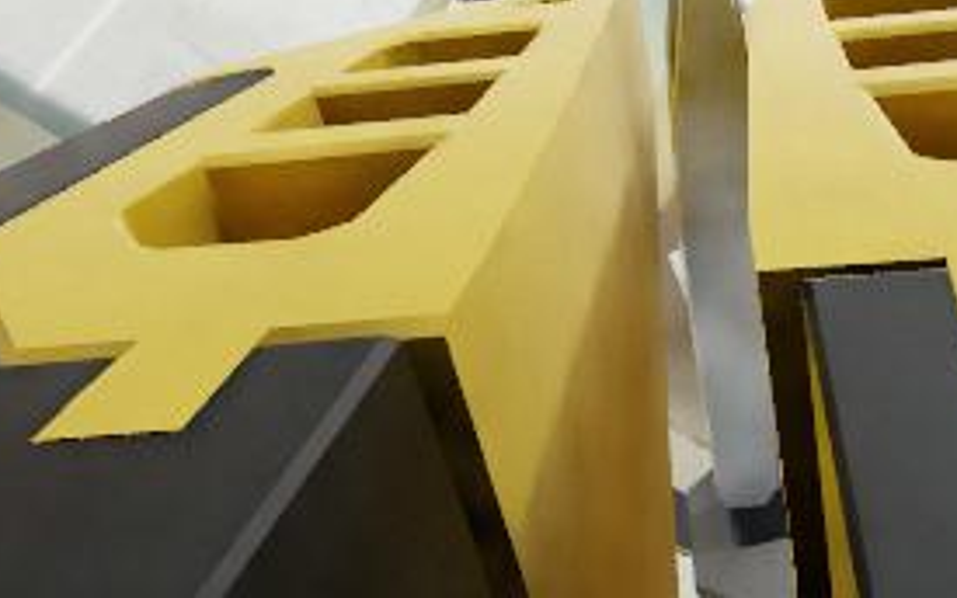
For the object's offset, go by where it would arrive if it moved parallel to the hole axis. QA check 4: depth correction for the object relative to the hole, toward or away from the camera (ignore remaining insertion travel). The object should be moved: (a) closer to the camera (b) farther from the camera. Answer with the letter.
a

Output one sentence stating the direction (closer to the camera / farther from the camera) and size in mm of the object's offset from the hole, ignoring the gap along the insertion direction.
The object is 2 mm farther from the camera.

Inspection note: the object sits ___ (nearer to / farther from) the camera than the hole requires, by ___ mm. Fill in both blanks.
Farther from, 2 mm

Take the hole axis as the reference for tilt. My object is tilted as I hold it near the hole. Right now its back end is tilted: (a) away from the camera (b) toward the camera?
b

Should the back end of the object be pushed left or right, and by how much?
Left, 8.6°

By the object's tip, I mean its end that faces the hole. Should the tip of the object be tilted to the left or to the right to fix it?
The tip should be tilted to the right.

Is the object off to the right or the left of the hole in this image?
The left

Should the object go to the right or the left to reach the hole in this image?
The right
